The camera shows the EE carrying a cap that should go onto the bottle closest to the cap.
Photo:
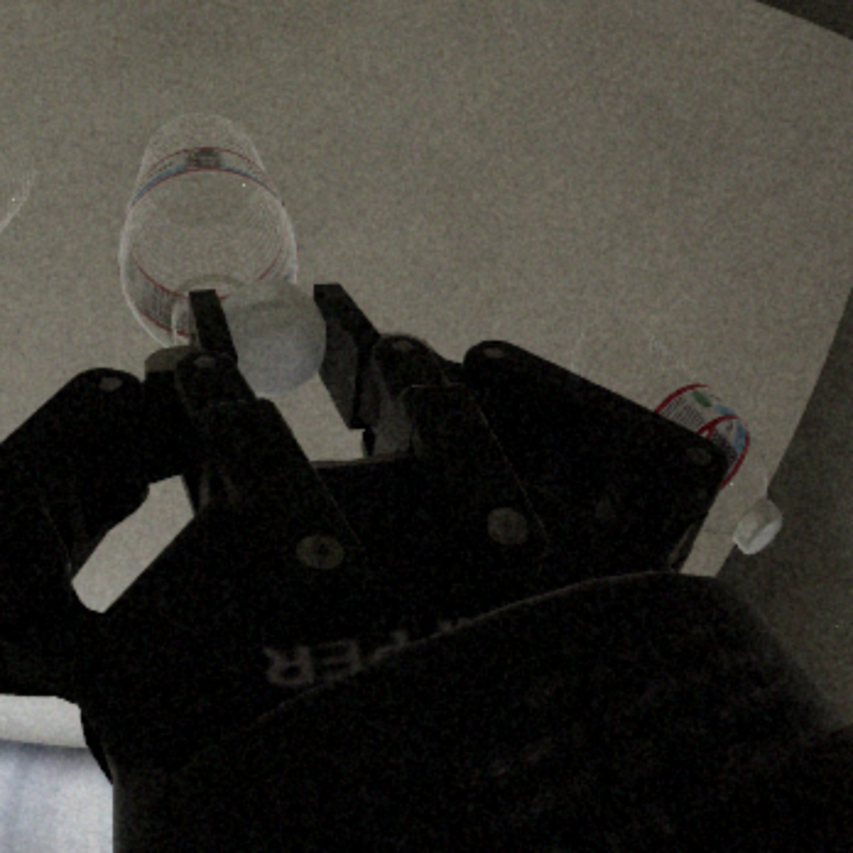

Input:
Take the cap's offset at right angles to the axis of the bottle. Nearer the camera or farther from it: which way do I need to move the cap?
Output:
Farther from it.

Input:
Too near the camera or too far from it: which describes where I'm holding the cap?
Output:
Too near the camera.

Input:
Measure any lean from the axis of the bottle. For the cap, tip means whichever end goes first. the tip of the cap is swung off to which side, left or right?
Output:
left

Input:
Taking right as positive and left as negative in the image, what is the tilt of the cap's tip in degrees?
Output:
-5°

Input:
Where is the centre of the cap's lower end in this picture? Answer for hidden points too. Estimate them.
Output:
[266, 329]

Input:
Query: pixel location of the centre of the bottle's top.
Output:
[214, 336]

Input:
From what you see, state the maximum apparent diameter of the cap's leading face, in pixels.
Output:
110 px

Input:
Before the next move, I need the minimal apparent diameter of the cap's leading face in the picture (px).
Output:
95 px

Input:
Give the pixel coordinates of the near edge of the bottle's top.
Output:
[207, 299]

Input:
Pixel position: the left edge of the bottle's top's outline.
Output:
[173, 343]

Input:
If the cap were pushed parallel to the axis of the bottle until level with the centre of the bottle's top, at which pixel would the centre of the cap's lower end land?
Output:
[262, 312]
